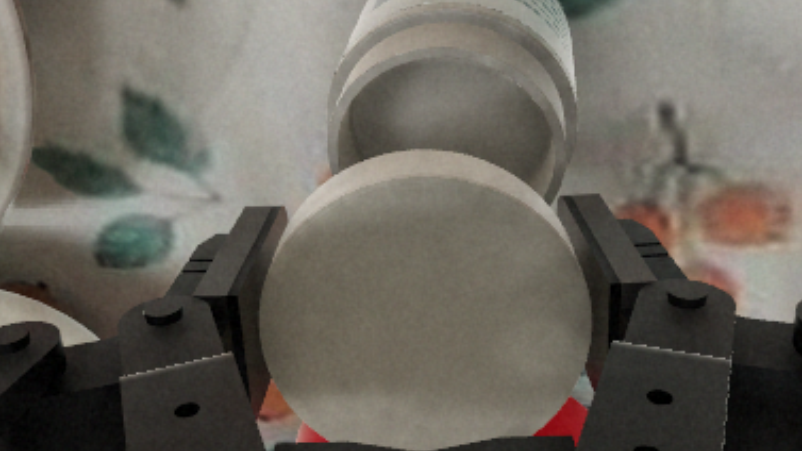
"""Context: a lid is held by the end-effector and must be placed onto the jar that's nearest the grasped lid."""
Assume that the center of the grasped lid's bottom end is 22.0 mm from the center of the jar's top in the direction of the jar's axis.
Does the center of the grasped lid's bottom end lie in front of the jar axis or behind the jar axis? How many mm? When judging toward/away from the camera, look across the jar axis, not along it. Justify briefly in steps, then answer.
Leading end at (424, 295), jar at (444, 157)
Gap along the axis ≈ 22.0 mm
Pushed straight on, it lands at (436, 219)
Its miss has a component of 61.7 px away from the viewer
Scale that way ≈ 4.56 px/mm
Offset = 61.7 / 4.56 = 13.5 mm
=> Behind, 13.5 mm
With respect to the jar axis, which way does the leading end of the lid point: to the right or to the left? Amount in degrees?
Left, 4°
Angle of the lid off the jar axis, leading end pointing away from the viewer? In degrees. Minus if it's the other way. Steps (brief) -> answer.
Leading end at (424, 295)
10 mm back along its center line: (424, 325)
If it were straight, that would be at (417, 336)
The difference has a component of 10.9 px toward the viewer
At about 4.8 px/mm, that's 10.9 / 4.8 = 2.3 mm
Its back end leans asin(2.3 / 10) = 13° that way, so its leading end points away from the viewer
=> +13
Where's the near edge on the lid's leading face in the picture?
(445, 150)
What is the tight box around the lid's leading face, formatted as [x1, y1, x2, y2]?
[272, 149, 579, 425]
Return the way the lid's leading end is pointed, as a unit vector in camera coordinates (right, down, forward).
[0.03, -0.33, 0.94]
